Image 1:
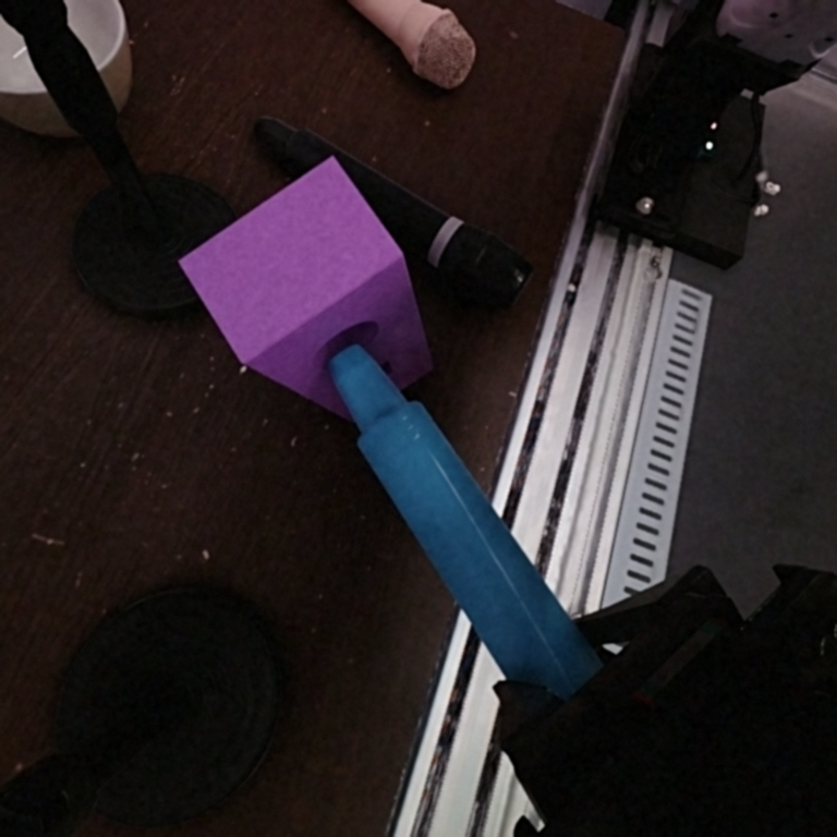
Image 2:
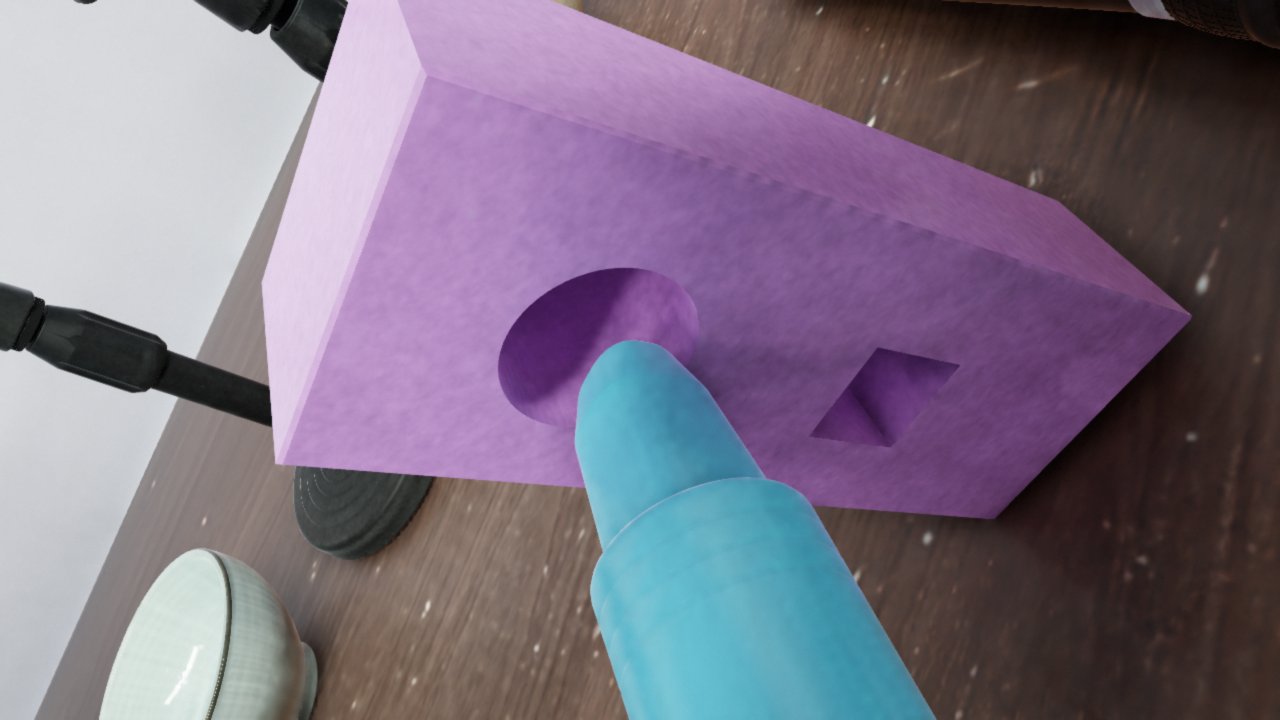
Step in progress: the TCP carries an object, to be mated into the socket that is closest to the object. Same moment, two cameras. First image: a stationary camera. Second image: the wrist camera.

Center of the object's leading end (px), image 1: (344, 355)
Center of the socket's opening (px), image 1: (346, 346)
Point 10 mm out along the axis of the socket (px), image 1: (358, 365)
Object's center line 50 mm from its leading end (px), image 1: (407, 451)
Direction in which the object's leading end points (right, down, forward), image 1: [-0.55, -0.81, 0.18]
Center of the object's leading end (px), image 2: (623, 377)
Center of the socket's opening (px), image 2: (601, 352)
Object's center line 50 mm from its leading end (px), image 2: (742, 648)
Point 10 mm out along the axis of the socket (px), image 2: (621, 396)
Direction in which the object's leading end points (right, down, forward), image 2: [-0.31, -0.66, 0.69]
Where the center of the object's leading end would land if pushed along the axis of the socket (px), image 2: (621, 373)
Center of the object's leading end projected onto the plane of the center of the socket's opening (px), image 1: (342, 353)
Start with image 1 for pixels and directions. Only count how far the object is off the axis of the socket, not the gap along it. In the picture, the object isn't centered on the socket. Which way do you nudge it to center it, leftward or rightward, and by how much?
Rightward, 3 mm
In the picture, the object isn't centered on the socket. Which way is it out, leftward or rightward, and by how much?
Leftward, 3 mm
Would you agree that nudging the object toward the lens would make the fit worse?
No
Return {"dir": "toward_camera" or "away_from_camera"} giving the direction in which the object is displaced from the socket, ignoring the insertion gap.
{"dir": "away_from_camera"}
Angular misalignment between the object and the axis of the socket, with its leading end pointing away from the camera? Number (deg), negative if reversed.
1
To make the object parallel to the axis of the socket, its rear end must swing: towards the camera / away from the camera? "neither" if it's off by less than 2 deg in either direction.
neither
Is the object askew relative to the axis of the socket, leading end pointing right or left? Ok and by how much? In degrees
0 deg
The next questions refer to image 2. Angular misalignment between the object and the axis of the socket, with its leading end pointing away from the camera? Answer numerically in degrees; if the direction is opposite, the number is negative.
1
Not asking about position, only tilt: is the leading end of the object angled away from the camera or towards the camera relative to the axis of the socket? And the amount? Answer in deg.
Away, 1 deg
